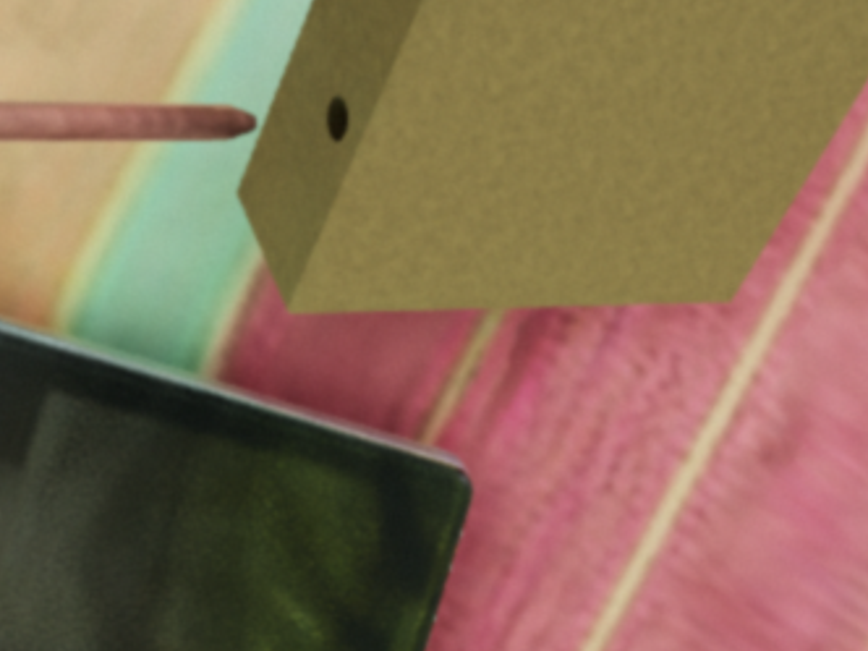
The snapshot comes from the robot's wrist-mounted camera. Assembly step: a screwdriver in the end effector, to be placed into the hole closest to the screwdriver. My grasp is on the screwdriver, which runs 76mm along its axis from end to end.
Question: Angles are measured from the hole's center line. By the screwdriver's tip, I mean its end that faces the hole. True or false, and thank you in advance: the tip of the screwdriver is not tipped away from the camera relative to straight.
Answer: False
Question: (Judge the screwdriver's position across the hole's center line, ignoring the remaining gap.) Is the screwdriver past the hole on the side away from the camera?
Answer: Yes
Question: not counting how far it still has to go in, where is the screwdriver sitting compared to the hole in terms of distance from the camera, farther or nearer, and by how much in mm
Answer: farther, 8 mm
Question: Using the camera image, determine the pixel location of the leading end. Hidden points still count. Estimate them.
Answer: (250, 122)
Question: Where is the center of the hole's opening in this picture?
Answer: (337, 118)
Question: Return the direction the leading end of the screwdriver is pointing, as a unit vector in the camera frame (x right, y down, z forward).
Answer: [0.58, -0.09, 0.81]
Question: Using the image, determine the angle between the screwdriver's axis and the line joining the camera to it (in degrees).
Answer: 44°
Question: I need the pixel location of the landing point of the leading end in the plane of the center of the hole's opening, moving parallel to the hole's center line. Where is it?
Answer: (305, 123)
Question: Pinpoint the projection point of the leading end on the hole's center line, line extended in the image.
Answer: (282, 117)
